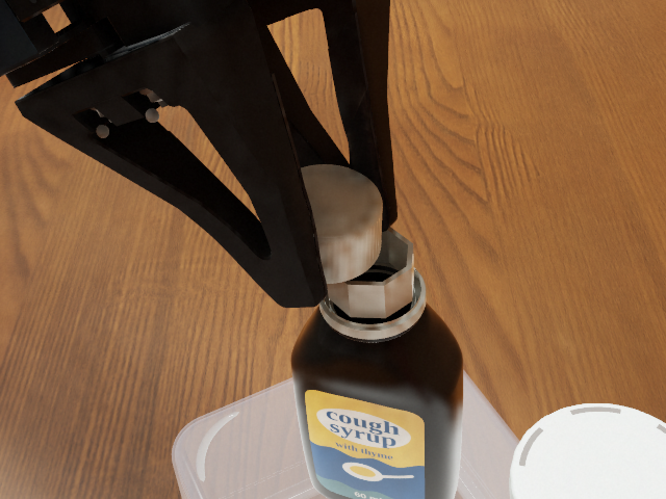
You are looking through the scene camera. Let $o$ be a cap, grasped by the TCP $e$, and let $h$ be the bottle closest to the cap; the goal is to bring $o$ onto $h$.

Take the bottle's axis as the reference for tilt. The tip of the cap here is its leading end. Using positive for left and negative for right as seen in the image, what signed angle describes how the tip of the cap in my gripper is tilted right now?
4.9°
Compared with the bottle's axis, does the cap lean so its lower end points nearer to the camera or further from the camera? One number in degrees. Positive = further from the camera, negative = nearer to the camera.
2.9
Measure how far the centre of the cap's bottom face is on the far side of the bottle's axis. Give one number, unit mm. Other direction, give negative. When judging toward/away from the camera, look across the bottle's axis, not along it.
2.0
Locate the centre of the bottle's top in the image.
(369, 254)
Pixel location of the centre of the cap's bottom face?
(324, 242)
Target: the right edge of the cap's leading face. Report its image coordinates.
(380, 241)
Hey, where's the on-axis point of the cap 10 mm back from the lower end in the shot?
(325, 215)
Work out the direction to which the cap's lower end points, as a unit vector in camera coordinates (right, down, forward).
[-0.02, 0.70, 0.71]
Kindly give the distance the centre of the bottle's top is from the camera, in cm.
24.6 cm
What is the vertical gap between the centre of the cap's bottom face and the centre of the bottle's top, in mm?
3.9
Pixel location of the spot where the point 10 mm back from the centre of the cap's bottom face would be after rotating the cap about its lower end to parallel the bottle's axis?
(321, 214)
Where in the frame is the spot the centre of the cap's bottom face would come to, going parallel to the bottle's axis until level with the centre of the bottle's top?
(325, 253)
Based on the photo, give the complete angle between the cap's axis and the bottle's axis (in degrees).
5.7
